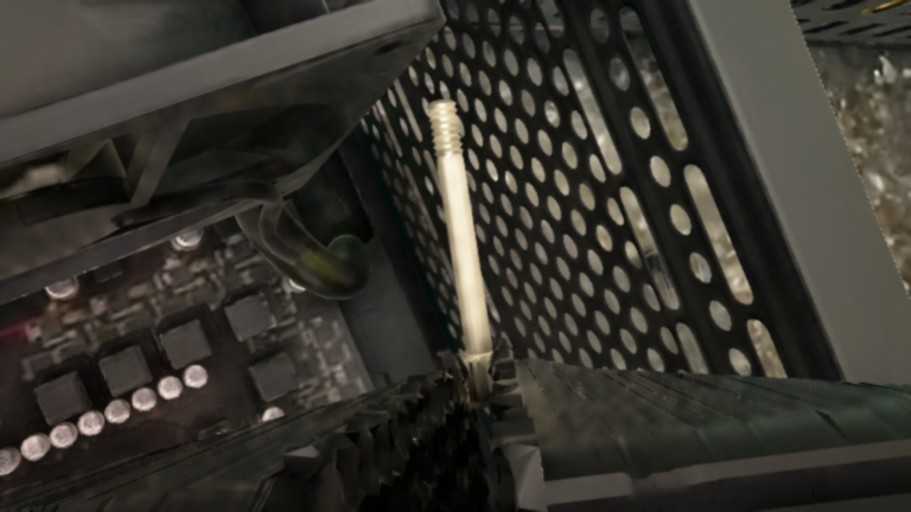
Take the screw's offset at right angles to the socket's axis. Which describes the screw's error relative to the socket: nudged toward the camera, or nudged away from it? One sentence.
It's nudged toward the camera.

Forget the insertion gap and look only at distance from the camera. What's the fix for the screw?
Move it away from the camera.

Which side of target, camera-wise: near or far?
Near.

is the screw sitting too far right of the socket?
yes

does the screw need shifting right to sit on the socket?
no

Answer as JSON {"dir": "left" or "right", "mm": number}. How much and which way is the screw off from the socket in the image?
{"dir": "right", "mm": 3.2}

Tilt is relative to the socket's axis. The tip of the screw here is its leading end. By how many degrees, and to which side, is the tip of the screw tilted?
14° to the right

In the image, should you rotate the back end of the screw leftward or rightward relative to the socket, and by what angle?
Rightward, 14°
